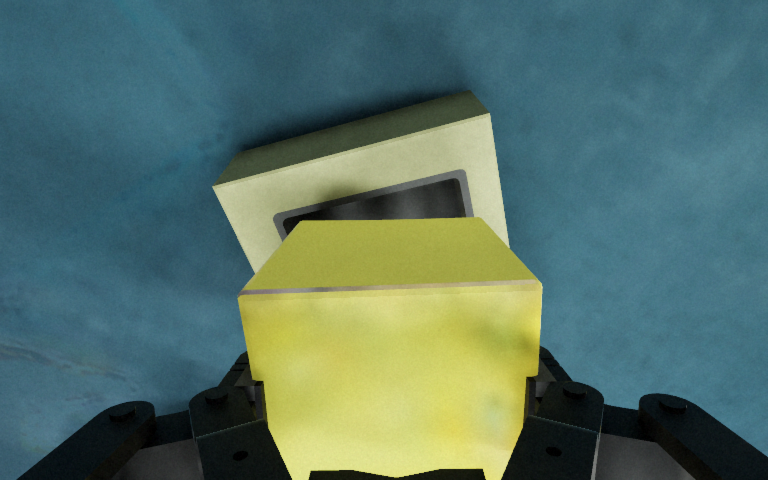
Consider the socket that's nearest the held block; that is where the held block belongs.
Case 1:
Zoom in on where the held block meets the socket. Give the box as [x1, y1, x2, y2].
[170, 30, 620, 480]
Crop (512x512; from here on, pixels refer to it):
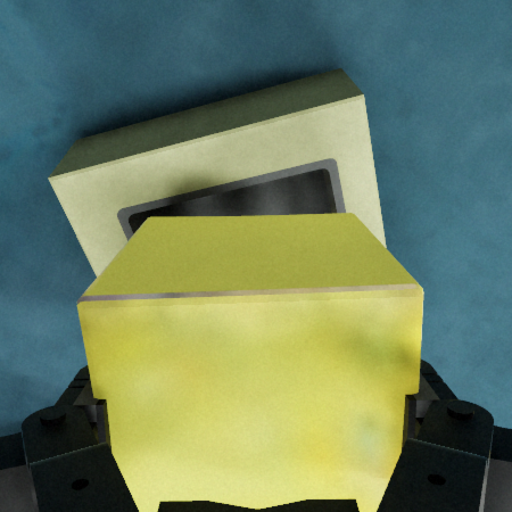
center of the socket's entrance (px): x=250, y=274
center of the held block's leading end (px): x=252, y=309
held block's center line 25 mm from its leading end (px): x=253, y=341
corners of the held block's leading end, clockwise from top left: x=145, y=217, x=354, y=210, x=350, y=393, x=160, y=399
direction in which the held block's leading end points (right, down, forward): [0.01, -0.27, 0.96]
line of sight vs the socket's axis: 34 degrees
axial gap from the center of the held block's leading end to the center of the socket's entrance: 18 mm
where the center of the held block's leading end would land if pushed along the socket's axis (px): x=250, y=280
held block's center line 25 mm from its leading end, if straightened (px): x=255, y=359
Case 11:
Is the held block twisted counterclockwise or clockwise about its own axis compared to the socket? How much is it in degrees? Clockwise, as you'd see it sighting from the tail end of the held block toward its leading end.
13 degrees clockwise
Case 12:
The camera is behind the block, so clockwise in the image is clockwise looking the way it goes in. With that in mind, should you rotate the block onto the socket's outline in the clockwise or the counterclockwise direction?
Rotate it in the counterclockwise direction.
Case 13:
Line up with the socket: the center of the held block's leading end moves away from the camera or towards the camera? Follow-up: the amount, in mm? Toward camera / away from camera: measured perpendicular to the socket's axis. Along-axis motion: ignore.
3 mm towards
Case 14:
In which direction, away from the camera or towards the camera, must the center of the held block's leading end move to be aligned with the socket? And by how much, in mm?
3 mm towards
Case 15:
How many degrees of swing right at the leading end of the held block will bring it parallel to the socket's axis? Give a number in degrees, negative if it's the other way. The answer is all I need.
-1
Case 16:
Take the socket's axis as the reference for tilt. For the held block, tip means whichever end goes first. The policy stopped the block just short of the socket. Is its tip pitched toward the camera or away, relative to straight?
Its tip is pitched away from the camera.
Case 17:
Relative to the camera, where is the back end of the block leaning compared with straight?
Toward the camera
